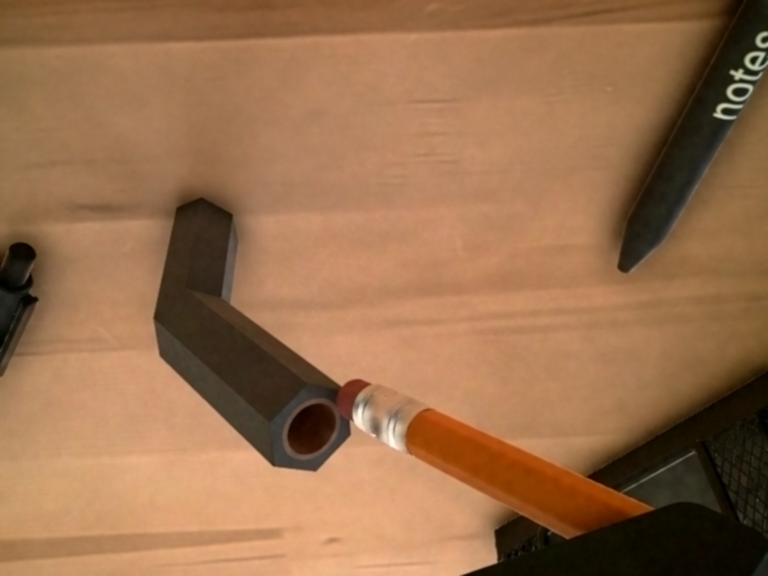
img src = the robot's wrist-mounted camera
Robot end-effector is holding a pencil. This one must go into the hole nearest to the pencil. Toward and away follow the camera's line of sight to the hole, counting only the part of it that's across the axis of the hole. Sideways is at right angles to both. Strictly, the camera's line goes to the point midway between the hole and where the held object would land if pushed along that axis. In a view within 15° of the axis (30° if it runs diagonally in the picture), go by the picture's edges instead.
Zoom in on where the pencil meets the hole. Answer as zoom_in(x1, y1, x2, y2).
zoom_in(210, 260, 490, 540)
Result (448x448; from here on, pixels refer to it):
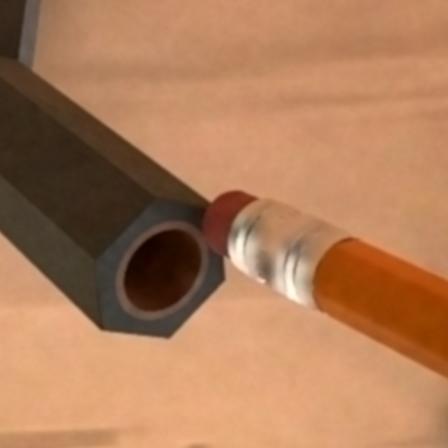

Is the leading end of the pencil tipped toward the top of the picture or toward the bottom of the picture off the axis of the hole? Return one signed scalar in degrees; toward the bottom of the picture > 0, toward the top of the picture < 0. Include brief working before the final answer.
Leading end at (226, 219)
30 mm back along its center line: (432, 320)
If it were straight, that would be at (416, 360)
The difference has a component of 41.3 px toward the top of the picture
At about 11.7 px/mm, that's 41.3 / 11.7 = 3.5 mm
Its rear end leans asin(3.5 / 30) = 7° that way, so its leading end points toward the bottom of the picture
So: 7

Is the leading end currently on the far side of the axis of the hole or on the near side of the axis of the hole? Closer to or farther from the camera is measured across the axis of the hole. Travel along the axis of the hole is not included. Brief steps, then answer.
Leading end at (226, 219), hole at (163, 270)
Gap along the axis ≈ 1.6 mm
Pushed straight in, it lands at (217, 213)
Its miss has a component of 7.5 px to the far side
Scale that way ≈ 7.27 px/mm
Offset = 7.5 / 7.27 = 1.0 mm
So: far side

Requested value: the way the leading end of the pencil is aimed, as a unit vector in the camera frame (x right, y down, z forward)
[-0.62, -0.20, 0.76]

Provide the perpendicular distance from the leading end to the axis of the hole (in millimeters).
8.0 mm
